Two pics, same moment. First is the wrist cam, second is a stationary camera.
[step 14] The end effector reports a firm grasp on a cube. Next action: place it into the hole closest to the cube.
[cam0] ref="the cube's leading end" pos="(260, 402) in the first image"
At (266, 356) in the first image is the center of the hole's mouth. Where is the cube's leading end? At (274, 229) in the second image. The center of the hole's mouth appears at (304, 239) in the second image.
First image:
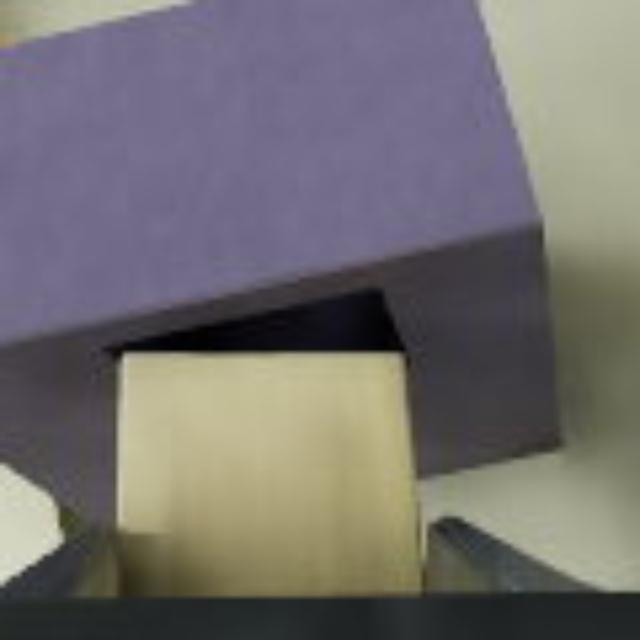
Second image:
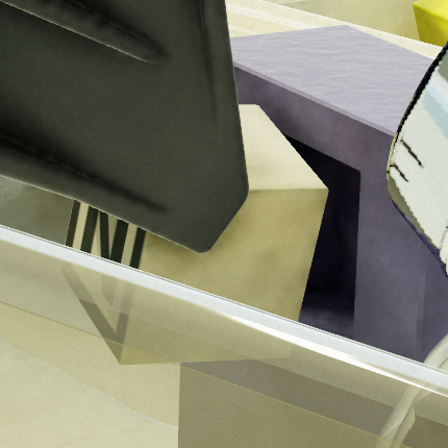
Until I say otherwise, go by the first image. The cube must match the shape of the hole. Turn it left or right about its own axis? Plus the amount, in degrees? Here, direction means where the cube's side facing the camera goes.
Left, 12.2 degrees
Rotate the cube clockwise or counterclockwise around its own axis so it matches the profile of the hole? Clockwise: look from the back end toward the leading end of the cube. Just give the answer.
Counterclockwise
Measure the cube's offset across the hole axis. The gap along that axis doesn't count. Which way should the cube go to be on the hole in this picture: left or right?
right
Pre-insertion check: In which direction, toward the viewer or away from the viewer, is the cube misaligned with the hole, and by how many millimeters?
Toward the viewer, 1.8 mm
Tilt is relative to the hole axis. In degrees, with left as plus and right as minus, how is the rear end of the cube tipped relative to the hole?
+8.0°
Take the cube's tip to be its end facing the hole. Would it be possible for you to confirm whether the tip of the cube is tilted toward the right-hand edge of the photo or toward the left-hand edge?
It is tilted toward the right-hand edge.
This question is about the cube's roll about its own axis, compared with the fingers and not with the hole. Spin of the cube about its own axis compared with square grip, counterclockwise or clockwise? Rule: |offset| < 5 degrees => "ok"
ok
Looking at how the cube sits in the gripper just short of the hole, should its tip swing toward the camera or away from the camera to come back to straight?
Its tip should swing 4.1° toward the camera.
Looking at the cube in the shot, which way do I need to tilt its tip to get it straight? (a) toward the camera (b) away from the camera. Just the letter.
a
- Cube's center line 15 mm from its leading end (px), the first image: (264, 557)
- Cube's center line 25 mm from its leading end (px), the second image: (131, 232)
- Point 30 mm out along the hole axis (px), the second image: (143, 266)
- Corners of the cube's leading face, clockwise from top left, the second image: (259, 104), (331, 188), (290, 358), (222, 268)
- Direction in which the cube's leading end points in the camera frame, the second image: [0.88, 0.00, 0.47]
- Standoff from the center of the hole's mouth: 5.0 mm
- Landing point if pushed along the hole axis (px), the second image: (300, 225)
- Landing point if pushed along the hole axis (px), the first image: (252, 354)
